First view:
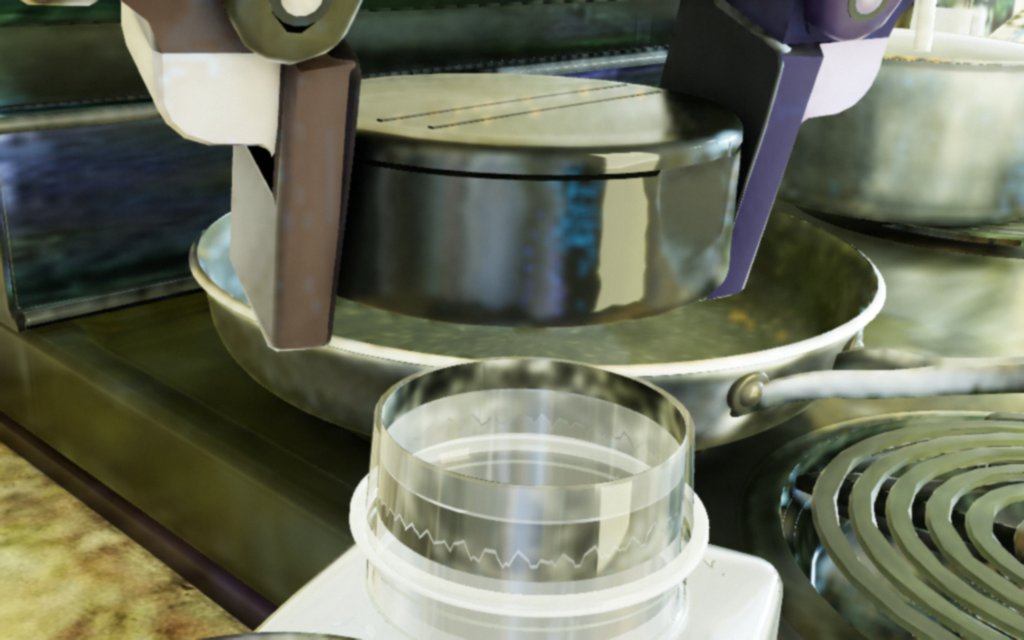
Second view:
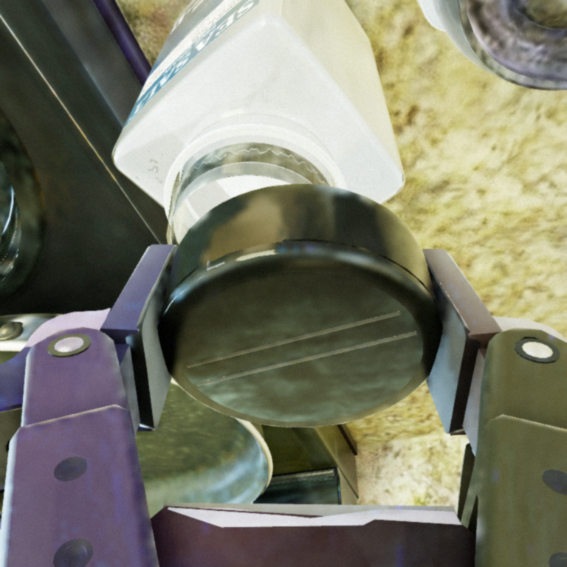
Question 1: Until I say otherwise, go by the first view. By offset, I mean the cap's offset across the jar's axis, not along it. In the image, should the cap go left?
No
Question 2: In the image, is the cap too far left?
Yes
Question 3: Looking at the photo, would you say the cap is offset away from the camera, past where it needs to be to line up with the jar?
No
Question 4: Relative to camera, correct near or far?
Far
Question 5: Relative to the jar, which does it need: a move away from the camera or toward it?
away
